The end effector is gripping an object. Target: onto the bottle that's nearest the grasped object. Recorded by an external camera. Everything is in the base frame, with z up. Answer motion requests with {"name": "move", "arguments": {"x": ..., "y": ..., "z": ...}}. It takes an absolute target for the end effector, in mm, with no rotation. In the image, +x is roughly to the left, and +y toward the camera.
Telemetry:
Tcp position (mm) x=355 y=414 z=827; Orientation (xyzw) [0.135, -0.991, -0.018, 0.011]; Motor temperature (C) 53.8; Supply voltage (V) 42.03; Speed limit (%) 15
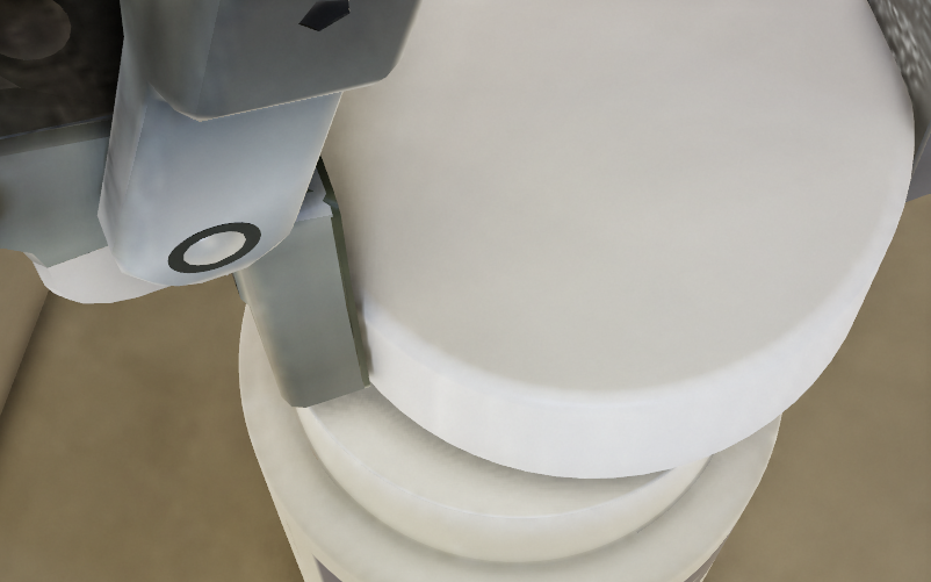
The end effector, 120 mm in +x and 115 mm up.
{"name": "move", "arguments": {"x": 475, "y": 414, "z": 942}}
